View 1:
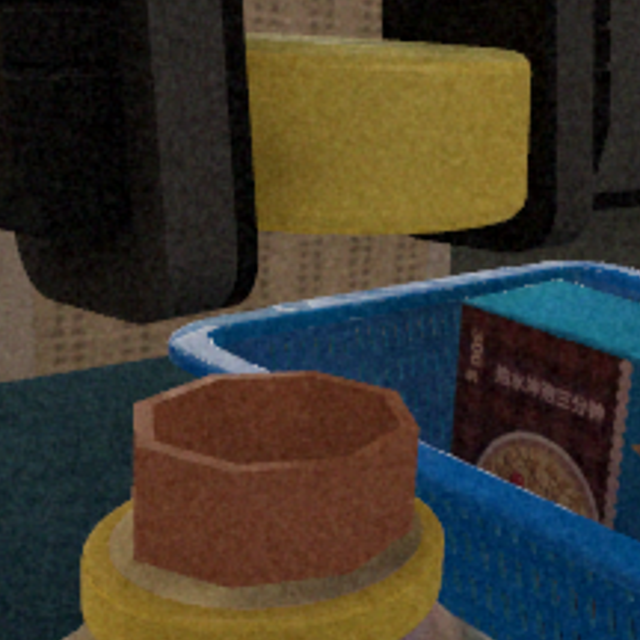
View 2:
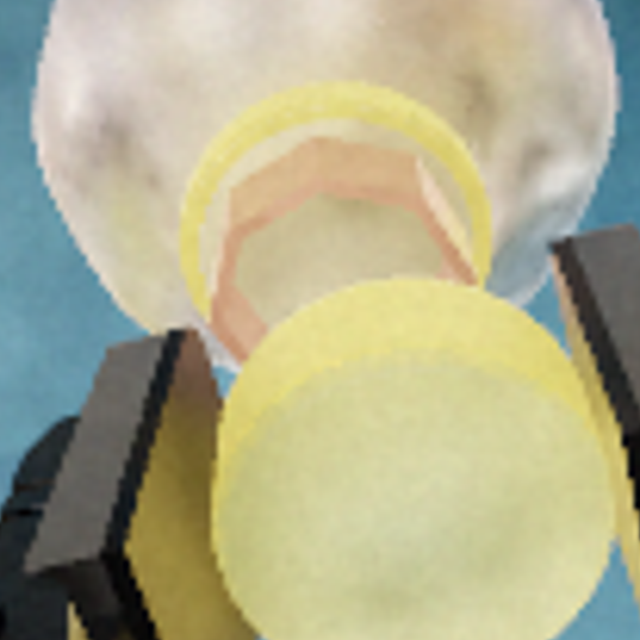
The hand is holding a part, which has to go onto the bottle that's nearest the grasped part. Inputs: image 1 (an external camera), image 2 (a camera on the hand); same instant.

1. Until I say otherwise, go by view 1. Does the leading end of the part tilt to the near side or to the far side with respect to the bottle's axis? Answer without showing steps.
Near side
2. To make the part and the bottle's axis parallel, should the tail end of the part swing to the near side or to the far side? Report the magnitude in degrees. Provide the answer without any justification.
Near side, 2°
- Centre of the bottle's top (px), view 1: (277, 415)
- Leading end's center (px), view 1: (349, 206)
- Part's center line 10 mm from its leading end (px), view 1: (350, 87)
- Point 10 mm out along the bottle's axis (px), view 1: (282, 305)
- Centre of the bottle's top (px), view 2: (341, 301)
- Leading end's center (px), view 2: (405, 442)
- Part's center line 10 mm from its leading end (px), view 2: (413, 509)
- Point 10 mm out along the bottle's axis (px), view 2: (346, 357)
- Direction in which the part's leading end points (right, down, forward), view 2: [-0.17, -0.52, 0.84]
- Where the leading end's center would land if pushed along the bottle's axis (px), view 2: (388, 328)
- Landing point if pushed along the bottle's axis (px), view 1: (337, 420)
